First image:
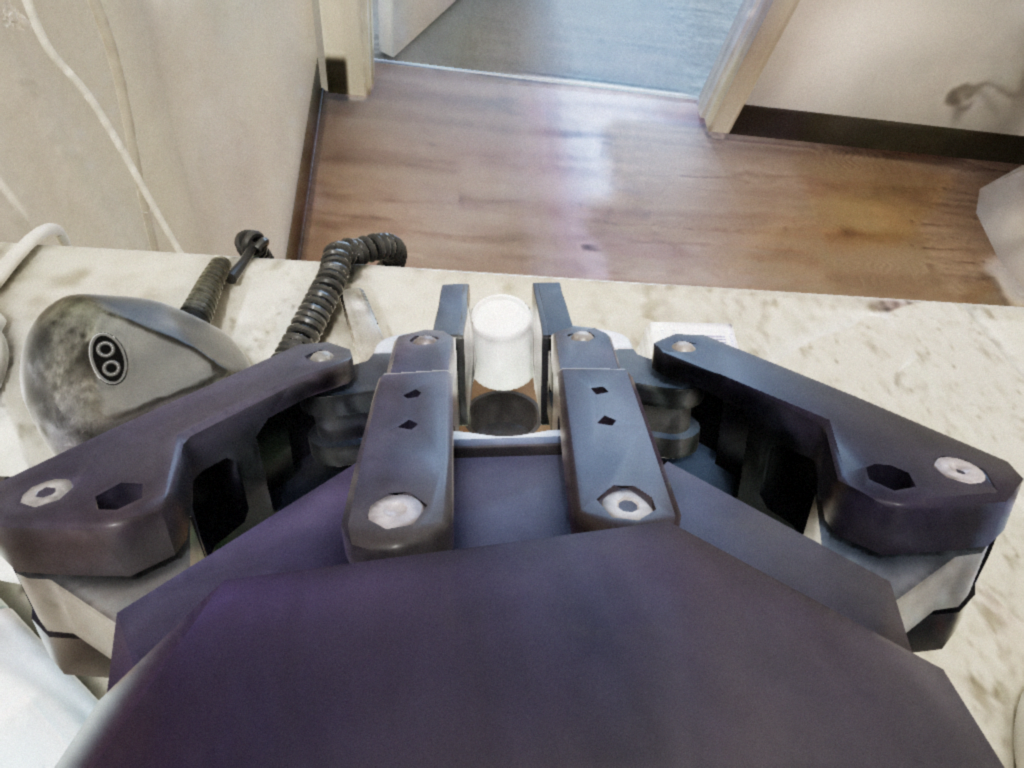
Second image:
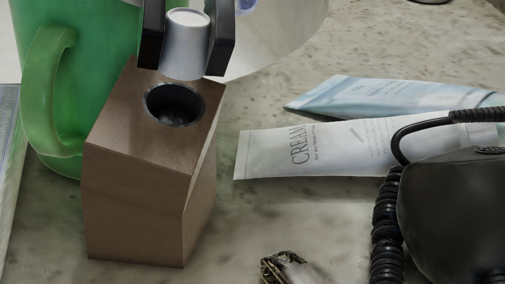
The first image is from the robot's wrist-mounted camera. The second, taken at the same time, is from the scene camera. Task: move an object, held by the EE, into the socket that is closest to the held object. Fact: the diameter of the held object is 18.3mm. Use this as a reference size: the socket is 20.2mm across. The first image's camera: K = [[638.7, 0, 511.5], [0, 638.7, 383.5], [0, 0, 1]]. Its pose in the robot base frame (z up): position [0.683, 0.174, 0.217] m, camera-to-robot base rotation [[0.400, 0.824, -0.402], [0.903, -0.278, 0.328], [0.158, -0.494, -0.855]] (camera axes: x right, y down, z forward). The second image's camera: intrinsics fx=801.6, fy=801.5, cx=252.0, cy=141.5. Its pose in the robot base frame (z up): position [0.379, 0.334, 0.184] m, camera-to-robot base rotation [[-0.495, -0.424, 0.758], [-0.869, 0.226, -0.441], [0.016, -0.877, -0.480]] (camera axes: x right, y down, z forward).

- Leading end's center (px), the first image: [502, 364]
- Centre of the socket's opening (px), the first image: [502, 415]
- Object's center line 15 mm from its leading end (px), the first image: [501, 327]
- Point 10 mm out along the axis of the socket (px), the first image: [502, 388]
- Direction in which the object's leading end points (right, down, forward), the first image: [0.01, 0.58, 0.81]
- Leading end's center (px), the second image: [180, 68]
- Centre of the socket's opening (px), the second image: [174, 103]
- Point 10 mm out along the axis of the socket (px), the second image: [178, 84]
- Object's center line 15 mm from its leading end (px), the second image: [186, 28]
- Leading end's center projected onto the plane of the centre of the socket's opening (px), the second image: [173, 104]
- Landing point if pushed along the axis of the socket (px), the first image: [503, 415]

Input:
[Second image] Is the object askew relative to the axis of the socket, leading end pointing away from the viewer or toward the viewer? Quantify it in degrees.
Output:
Toward, 15°

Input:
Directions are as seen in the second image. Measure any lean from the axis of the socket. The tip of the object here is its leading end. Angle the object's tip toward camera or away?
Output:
away

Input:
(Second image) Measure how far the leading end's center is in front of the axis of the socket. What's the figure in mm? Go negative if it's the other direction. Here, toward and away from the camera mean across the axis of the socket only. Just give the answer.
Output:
0.2

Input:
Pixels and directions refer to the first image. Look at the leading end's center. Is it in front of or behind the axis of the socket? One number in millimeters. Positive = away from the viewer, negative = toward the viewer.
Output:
0.2

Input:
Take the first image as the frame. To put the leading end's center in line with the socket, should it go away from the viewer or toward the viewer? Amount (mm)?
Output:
Toward, 0.2 mm
